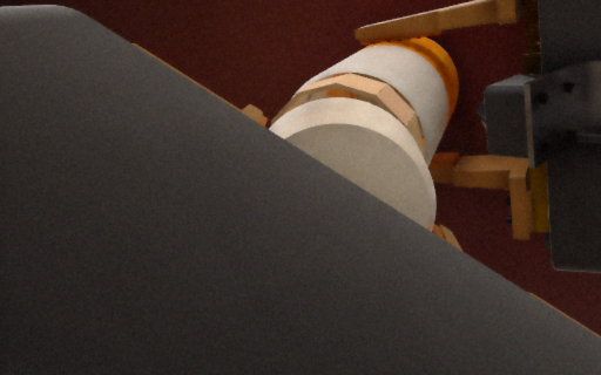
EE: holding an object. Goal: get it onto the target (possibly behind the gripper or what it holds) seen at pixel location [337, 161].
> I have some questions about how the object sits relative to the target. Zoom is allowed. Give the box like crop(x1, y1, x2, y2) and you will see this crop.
crop(210, 10, 500, 300)
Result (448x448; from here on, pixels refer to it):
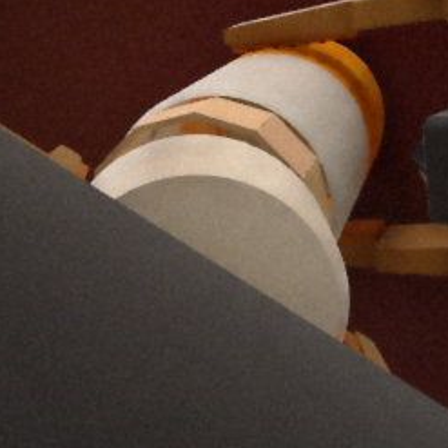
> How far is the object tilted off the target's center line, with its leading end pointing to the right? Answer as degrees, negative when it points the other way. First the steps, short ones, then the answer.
Leading end at (196, 269)
10 mm back along its center line: (195, 287)
If it were straight, that would be at (181, 287)
The difference has a component of 14.1 px to the right
At about 5.41 px/mm, that's 14.1 / 5.41 = 2.6 mm
Its back end leans asin(2.6 / 10) = 15° that way, so its leading end points to the left
Answer: -15
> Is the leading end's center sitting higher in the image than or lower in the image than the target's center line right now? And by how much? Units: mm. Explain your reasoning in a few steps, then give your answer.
Leading end at (196, 269), target at (196, 233)
Gap along the axis ≈ 10.8 mm
Pushed straight on, it lands at (210, 251)
Its miss has a component of 17.5 px toward the bottom of the picture
Scale that way ≈ 4.8 px/mm
Offset = 17.5 / 4.8 = 3.6 mm
Answer: Lower, 3.6 mm
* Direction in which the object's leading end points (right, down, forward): [0.06, -0.33, 0.94]
